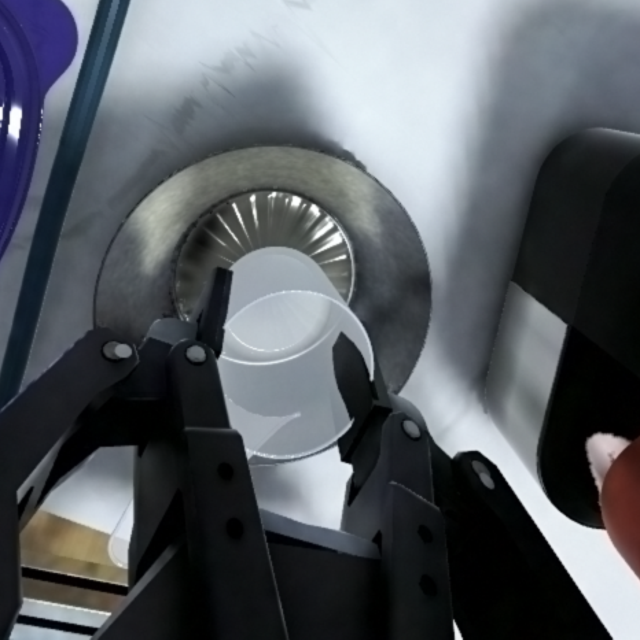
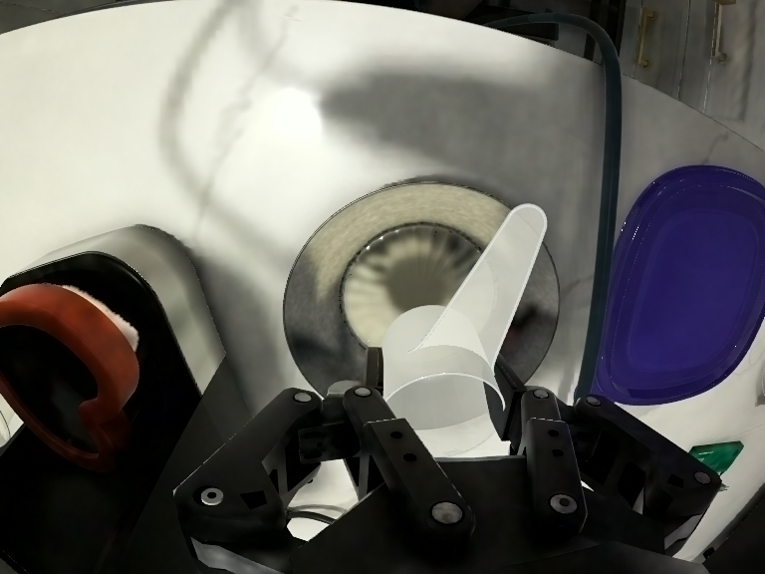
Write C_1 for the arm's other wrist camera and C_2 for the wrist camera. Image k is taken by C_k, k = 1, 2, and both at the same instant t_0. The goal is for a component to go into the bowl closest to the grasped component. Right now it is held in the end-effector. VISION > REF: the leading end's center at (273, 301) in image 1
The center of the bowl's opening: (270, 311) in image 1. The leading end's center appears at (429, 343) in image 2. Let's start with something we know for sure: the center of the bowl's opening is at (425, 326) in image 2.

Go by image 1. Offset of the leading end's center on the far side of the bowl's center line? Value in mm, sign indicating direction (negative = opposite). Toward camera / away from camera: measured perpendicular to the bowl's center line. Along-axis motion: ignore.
-6.0
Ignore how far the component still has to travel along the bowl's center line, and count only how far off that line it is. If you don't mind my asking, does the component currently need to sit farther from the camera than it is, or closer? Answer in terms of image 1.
farther
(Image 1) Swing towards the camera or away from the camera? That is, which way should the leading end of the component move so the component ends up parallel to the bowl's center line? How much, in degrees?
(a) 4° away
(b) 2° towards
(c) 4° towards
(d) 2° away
c
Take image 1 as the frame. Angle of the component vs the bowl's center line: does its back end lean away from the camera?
no
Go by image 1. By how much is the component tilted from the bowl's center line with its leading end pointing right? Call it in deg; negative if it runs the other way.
-2
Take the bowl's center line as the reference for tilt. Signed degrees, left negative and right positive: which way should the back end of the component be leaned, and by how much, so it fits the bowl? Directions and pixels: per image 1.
-2°
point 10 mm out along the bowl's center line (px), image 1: (272, 325)
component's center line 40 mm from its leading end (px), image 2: (439, 405)
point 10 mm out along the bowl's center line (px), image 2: (428, 338)
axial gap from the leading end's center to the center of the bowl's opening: 4.5 mm
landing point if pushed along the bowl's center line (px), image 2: (428, 338)
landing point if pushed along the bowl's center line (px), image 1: (272, 295)
